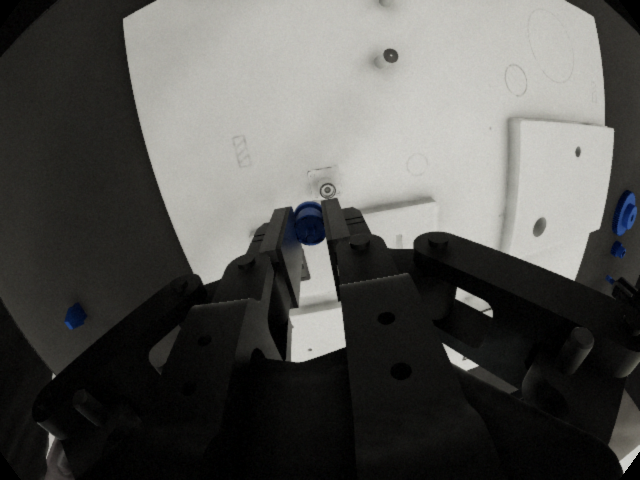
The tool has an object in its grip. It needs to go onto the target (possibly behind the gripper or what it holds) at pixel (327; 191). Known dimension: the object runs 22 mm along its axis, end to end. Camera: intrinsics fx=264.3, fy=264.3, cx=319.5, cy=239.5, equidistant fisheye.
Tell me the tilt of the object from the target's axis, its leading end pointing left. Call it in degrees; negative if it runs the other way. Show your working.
Leading end at [310, 216]
20 mm back along its center line: [310, 236]
If it were straight, that would be at [311, 235]
The difference has a component of 1.7 px left
At about 2.69 px/mm, that's 1.7 / 2.69 = 0.6 mm
Its tail end leans asin(0.6 / 20) = 2° that way, so its leading end points right
=> -2
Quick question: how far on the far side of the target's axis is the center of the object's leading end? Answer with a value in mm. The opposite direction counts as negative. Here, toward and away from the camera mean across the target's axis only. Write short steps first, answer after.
Leading end at [310, 216], target at [327, 191]
Gap along the axis ≈ 21.7 mm
Pushed straight on, it lands at [308, 200]
Its miss has a component of 5.9 px farther from the camera
Scale that way ≈ 1.85 px/mm
Offset = 5.9 / 1.85 = 3.2 mm
=> 3.2
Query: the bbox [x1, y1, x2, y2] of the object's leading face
[293, 200, 326, 231]
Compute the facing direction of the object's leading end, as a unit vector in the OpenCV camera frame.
[-0.03, -0.46, 0.89]
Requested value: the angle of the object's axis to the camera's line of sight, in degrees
22
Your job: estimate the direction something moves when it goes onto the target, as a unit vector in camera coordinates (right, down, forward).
[-0.06, -0.45, 0.89]
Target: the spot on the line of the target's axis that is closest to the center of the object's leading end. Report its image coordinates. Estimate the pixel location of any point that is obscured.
[332, 204]
